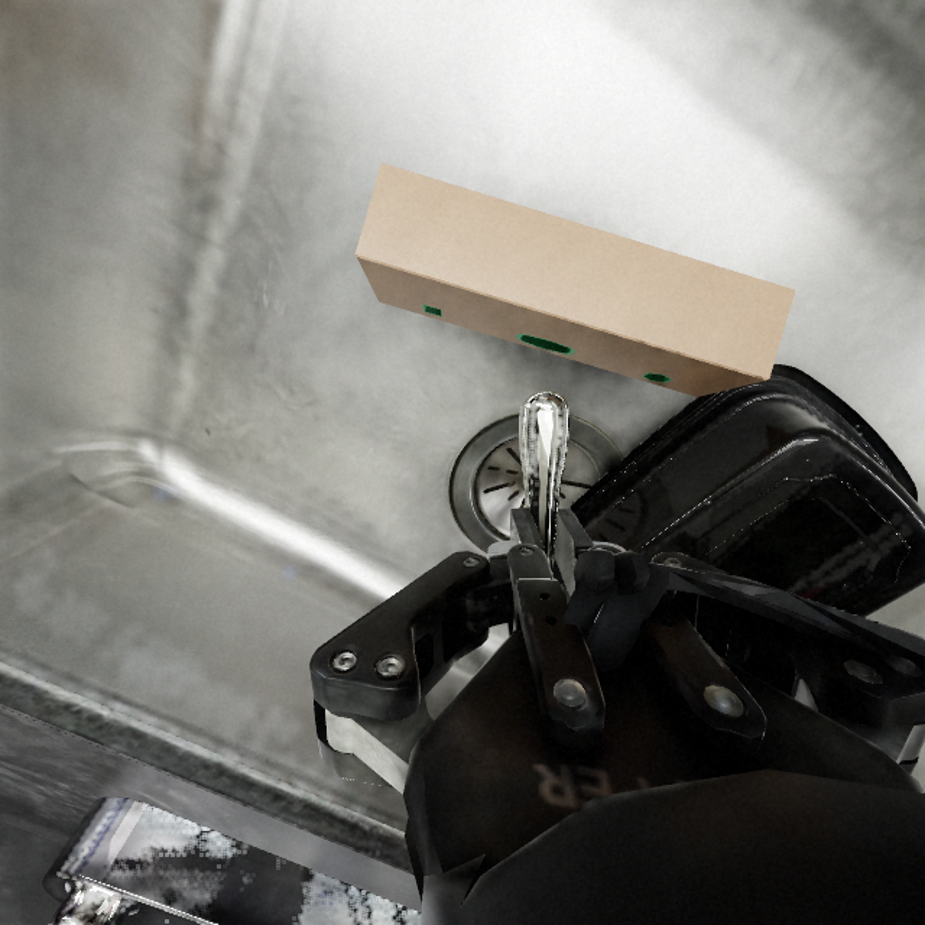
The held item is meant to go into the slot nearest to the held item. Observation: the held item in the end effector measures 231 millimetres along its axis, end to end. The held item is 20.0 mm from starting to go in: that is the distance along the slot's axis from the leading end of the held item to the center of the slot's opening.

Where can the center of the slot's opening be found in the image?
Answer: (545, 344)
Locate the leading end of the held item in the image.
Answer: (544, 390)
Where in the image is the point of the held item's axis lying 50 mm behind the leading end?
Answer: (541, 508)
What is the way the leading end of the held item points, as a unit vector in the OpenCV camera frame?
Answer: [0.01, -0.99, -0.11]
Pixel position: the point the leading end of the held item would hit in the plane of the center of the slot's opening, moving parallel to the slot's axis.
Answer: (558, 343)
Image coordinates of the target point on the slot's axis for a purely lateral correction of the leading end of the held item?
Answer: (532, 389)
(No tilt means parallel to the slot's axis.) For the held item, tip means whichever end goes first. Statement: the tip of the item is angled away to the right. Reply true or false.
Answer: false
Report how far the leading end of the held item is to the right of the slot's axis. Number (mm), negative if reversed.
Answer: 5.1
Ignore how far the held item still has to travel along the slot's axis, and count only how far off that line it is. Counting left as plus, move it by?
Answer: 5.1 mm
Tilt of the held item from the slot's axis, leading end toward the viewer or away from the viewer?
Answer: Toward
